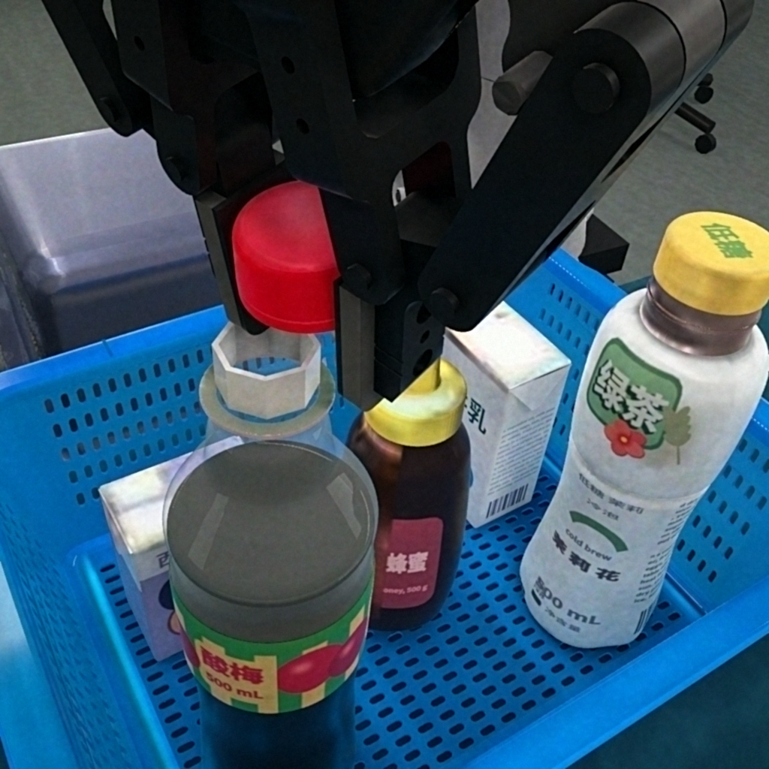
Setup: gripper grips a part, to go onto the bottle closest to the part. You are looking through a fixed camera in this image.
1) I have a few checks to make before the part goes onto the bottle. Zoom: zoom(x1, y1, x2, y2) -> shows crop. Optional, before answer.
zoom(180, 120, 500, 440)
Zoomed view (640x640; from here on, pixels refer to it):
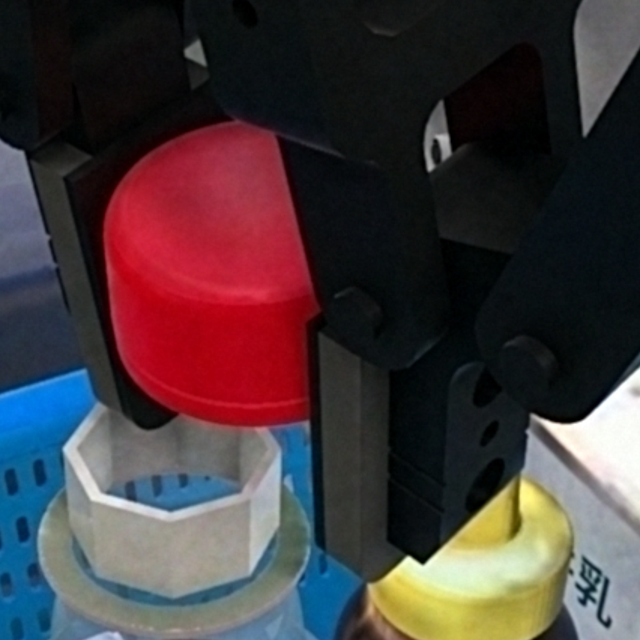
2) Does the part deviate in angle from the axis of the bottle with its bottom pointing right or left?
Right
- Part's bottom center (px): (264, 322)
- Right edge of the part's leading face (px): (410, 312)
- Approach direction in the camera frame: [-0.07, 0.73, 0.68]
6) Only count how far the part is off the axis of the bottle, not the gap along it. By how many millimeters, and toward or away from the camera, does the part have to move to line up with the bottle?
9.1 mm away from the camera.
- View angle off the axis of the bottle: 50°
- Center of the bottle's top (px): (172, 448)
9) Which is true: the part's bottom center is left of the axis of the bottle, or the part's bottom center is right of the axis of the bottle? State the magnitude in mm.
Right, 10.2 mm
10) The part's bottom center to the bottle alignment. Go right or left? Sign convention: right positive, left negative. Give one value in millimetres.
-10.2
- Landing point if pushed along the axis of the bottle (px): (261, 500)
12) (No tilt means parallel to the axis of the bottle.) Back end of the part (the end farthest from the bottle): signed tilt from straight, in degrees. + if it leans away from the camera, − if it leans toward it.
-7°
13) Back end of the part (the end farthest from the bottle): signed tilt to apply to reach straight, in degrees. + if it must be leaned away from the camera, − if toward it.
7°
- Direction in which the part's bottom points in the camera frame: [0.01, 0.64, 0.77]
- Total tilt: 9°
